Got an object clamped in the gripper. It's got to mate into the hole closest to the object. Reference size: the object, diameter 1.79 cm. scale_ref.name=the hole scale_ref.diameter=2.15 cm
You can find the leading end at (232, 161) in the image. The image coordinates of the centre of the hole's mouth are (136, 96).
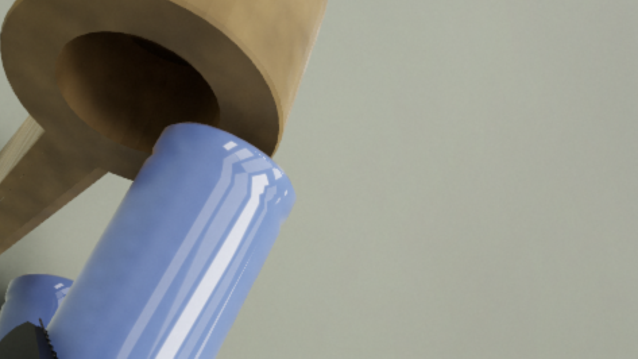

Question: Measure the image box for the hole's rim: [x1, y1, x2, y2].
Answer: [55, 31, 220, 155]
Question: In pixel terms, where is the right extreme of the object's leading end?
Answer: (297, 198)
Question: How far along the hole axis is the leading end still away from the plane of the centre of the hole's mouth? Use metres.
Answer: 0.0036 m
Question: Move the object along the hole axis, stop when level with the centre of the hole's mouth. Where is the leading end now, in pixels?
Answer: (240, 139)
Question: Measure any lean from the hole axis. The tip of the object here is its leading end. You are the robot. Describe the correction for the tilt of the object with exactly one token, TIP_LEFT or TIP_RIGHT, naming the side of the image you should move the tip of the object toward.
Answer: TIP_LEFT
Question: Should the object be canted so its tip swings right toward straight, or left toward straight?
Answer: Left
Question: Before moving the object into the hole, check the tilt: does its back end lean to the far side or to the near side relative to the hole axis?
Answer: Far side
